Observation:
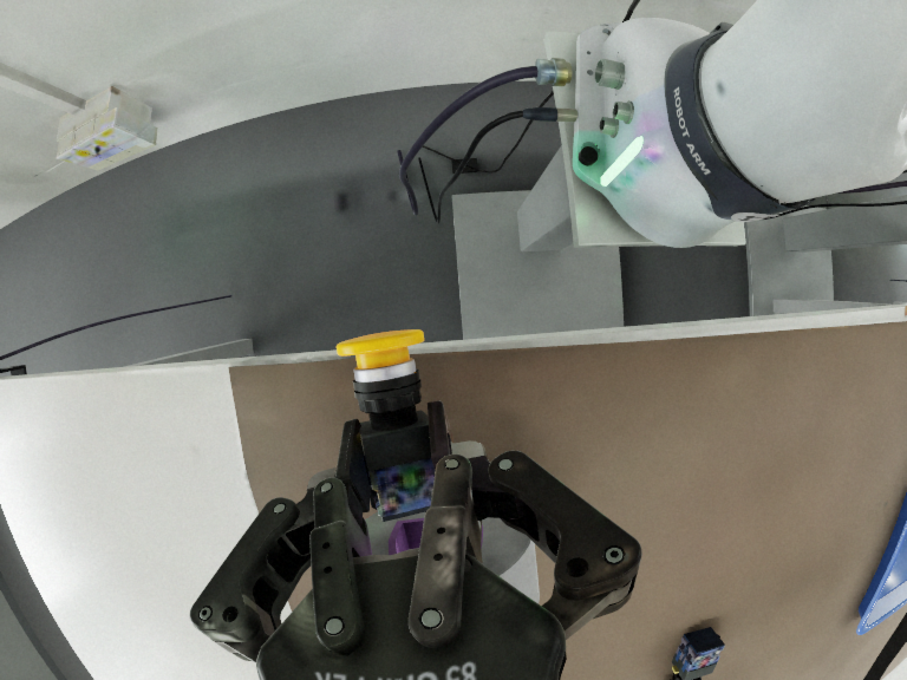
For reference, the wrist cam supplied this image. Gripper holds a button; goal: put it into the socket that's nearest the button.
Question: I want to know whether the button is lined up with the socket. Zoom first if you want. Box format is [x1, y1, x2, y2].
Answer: [280, 360, 600, 680]
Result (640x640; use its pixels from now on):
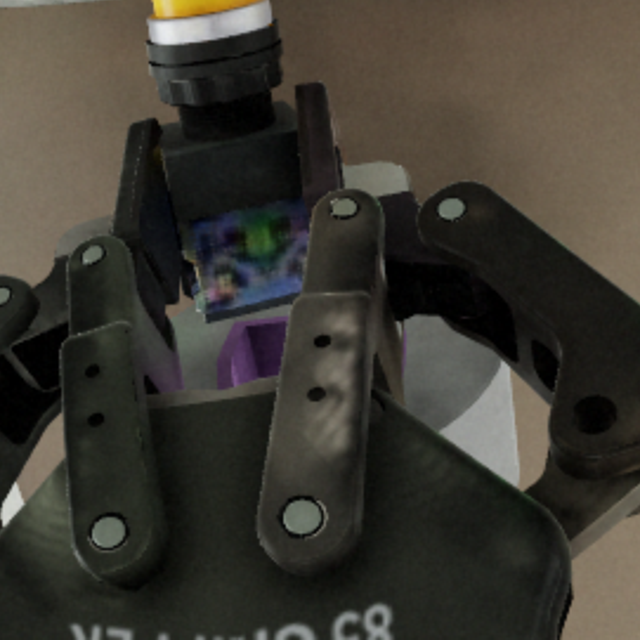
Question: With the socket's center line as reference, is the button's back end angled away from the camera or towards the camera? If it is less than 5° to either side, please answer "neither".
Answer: neither
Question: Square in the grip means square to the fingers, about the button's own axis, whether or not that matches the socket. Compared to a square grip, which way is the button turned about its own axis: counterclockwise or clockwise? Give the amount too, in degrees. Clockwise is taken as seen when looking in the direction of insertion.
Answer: Counterclockwise, 16.8°
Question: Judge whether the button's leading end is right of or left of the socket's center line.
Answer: Left
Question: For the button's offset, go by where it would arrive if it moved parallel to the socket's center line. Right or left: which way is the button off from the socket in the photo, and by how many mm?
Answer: Left, 8.0 mm
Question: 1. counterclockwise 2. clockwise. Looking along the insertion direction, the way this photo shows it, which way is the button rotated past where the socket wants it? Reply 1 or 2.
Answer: 1
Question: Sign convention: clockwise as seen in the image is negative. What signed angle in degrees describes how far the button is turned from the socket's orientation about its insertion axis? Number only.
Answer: 15.8
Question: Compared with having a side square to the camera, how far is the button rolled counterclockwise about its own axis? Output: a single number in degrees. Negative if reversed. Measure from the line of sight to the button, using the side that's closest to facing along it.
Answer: +6.5
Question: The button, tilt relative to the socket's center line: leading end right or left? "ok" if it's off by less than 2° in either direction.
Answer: ok
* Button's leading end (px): (260, 283)
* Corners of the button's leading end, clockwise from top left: (181, 276), (316, 244), (349, 288), (195, 326)
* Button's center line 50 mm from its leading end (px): (219, 76)
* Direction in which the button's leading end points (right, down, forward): [0.15, 0.99, 0.08]
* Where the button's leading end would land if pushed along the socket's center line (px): (278, 355)
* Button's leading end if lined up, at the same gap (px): (294, 276)
